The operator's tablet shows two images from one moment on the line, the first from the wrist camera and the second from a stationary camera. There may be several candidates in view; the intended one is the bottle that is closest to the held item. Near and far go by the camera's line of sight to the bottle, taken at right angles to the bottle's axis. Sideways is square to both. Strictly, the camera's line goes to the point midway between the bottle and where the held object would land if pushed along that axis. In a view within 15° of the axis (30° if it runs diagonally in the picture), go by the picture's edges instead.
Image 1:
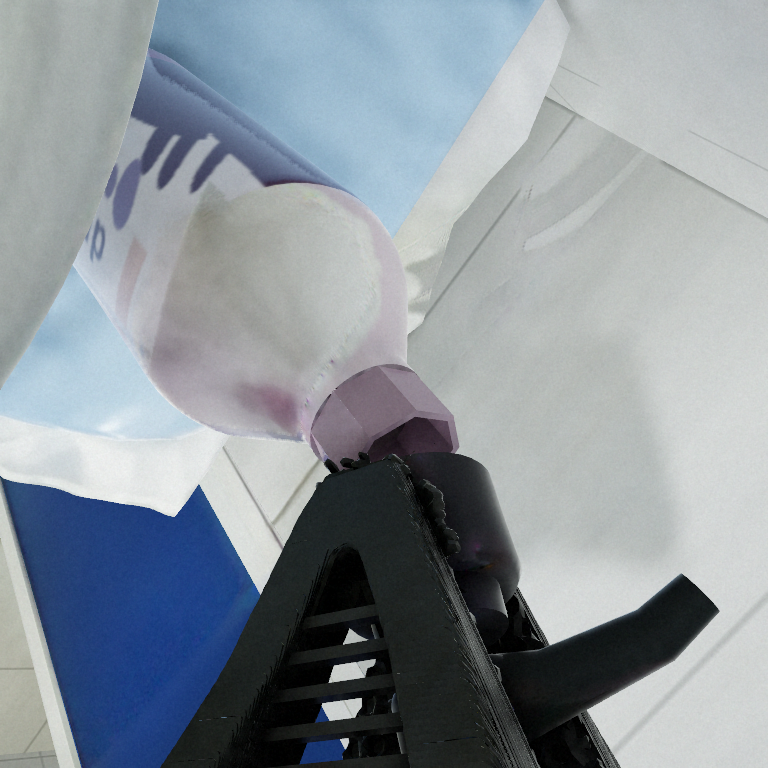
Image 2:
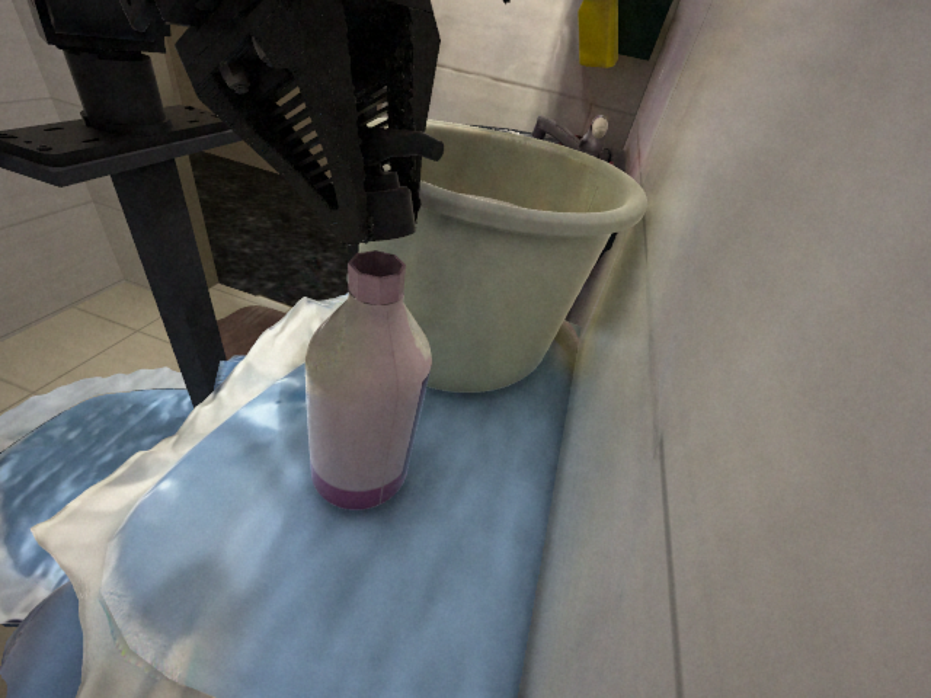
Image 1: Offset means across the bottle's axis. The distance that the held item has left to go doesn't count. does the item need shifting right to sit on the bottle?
yes

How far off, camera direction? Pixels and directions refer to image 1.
5.5 mm too close to the camera.

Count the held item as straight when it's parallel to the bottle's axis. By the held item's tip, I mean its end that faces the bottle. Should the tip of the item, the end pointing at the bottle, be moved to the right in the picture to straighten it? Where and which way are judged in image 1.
No

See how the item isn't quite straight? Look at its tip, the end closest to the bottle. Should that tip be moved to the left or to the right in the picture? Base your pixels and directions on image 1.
Left

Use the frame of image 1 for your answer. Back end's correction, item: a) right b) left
a
